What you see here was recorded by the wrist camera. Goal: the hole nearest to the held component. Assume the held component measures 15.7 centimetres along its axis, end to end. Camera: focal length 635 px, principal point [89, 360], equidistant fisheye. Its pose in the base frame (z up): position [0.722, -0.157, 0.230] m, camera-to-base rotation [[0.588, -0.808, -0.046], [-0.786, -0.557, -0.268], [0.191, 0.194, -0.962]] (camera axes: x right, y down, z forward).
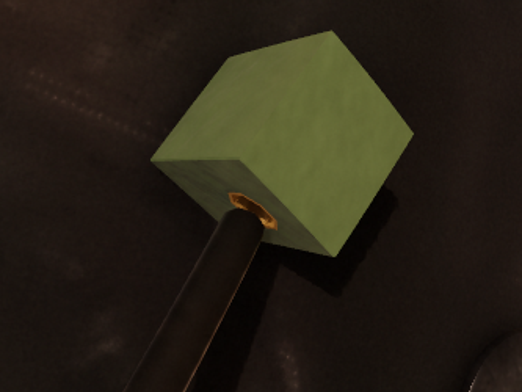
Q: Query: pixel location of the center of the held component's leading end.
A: [245, 222]
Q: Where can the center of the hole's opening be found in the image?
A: [253, 211]
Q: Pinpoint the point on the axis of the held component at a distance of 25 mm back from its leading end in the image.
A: [216, 277]
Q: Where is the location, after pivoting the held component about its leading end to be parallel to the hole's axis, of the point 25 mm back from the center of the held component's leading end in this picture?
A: [201, 283]
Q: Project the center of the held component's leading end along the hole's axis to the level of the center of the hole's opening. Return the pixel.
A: [251, 213]
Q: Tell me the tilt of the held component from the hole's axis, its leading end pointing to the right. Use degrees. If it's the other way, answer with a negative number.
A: -6
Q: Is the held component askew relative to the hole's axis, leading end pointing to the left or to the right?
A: Left
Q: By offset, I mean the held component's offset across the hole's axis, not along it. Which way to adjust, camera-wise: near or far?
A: Near.
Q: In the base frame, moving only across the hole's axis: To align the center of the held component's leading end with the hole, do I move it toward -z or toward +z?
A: +z
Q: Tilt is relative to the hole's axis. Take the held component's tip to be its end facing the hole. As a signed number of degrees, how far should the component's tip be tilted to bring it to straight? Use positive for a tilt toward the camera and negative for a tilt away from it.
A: +26°
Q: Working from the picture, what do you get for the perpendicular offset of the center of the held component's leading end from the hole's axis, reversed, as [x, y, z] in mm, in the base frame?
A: [0.0, 1.1, 2.9]
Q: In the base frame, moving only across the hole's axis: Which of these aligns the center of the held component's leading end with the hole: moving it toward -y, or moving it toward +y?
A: +y
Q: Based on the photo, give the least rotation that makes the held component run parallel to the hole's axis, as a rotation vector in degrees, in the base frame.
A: [0, -26, 3]
